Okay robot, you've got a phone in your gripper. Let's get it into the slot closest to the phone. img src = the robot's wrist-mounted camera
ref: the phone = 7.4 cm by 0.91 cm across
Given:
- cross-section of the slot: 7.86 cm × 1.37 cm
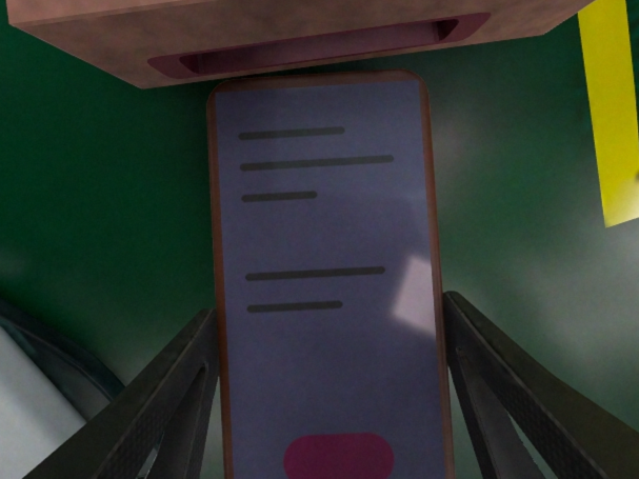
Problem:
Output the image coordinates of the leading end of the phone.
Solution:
(315, 76)

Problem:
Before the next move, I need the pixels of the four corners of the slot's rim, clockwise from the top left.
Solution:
(173, 56), (464, 17), (442, 41), (196, 75)

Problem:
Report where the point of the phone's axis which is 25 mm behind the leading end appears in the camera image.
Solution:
(320, 149)

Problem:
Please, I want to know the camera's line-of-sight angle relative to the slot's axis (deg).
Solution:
66

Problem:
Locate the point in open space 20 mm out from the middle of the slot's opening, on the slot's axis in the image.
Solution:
(327, 116)

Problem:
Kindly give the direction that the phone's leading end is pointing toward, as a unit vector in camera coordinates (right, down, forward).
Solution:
[-0.06, -1.00, 0.03]

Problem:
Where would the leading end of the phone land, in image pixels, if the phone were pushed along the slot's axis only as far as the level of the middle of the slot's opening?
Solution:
(314, 67)

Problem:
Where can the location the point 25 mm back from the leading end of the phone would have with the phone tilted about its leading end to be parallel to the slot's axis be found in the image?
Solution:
(325, 149)

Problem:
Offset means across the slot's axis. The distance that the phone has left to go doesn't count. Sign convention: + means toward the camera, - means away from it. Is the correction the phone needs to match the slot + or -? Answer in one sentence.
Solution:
The correction is +.

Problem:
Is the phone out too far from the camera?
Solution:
Yes

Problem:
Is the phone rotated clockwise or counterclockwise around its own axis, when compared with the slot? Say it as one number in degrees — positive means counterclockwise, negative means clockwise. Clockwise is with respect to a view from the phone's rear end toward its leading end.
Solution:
0

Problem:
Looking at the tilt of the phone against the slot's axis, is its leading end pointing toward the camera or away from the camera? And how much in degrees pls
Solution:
1° away

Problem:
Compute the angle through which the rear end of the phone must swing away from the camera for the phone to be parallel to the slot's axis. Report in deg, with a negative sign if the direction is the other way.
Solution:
+1
